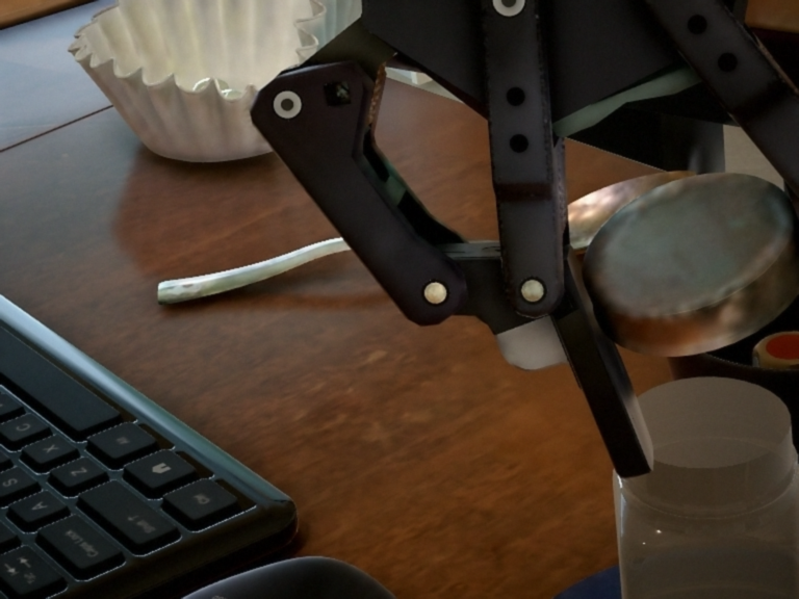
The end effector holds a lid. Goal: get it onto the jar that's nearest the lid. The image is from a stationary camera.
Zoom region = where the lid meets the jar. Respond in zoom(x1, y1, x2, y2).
zoom(369, 90, 799, 520)
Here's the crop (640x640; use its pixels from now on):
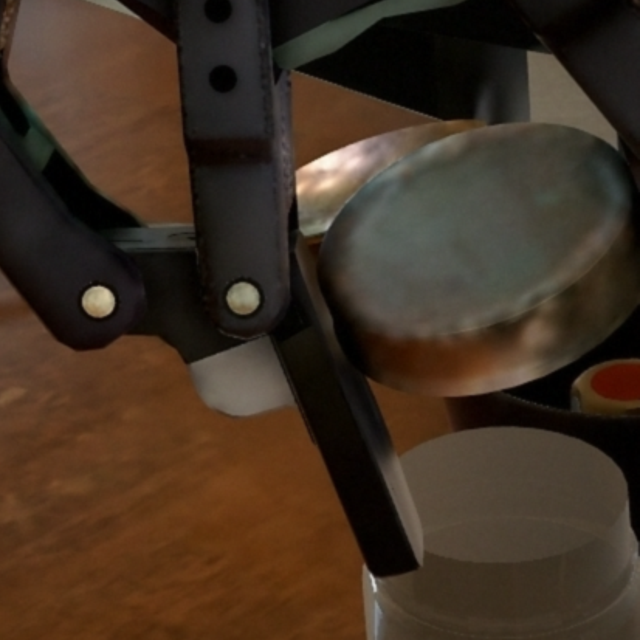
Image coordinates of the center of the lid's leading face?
(494, 283)
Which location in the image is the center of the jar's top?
(500, 490)
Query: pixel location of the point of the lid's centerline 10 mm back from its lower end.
(473, 227)
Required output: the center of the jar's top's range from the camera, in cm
40.7 cm
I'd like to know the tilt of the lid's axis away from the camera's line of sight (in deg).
52°
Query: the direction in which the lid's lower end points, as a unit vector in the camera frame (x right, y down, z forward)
[0.38, 0.74, 0.56]
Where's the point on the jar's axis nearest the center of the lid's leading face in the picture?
(487, 253)
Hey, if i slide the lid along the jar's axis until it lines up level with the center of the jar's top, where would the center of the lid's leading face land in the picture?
(507, 523)
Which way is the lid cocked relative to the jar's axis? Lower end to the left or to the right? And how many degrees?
Right, 14°
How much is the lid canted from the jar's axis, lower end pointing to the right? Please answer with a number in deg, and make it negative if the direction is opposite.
14
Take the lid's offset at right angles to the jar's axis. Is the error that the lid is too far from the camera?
No
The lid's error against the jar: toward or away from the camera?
Toward
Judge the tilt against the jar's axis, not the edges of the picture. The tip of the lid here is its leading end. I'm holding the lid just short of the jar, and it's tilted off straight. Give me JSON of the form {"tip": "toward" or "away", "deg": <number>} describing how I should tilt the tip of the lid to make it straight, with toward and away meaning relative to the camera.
{"tip": "toward", "deg": 10}
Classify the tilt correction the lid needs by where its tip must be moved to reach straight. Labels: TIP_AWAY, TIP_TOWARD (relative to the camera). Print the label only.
TIP_TOWARD
